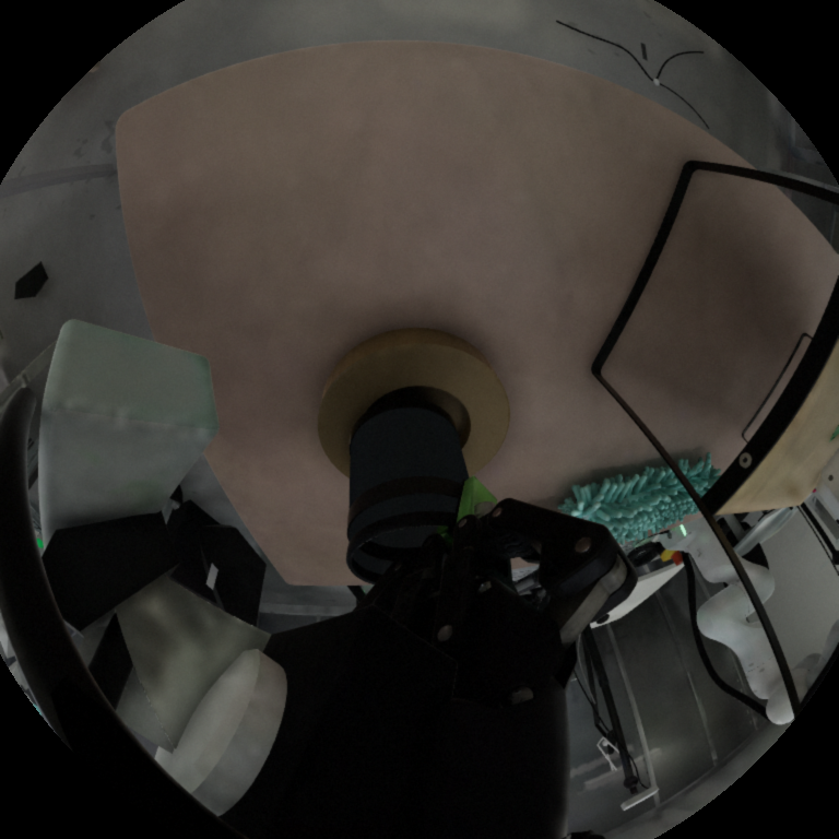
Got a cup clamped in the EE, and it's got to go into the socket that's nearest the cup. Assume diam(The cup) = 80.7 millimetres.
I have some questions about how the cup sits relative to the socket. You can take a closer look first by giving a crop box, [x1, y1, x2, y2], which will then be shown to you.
[180, 280, 490, 590]
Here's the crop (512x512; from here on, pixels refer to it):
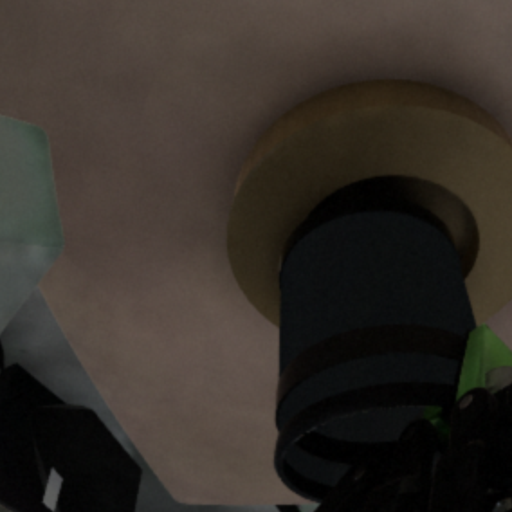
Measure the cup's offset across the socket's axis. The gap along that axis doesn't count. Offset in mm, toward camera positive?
-3.4 mm
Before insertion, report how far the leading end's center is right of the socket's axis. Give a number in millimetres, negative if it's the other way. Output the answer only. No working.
-9.4
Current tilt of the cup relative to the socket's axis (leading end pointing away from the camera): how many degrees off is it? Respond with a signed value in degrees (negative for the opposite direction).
-1
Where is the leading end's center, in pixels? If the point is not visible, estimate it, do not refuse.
x=369, y=267
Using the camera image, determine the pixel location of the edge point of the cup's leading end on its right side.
x=457, y=256
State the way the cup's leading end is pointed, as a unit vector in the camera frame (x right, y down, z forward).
[-0.12, -0.63, 0.77]
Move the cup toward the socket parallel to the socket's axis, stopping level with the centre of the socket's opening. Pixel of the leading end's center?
x=368, y=261
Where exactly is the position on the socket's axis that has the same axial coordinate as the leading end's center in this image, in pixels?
x=389, y=259
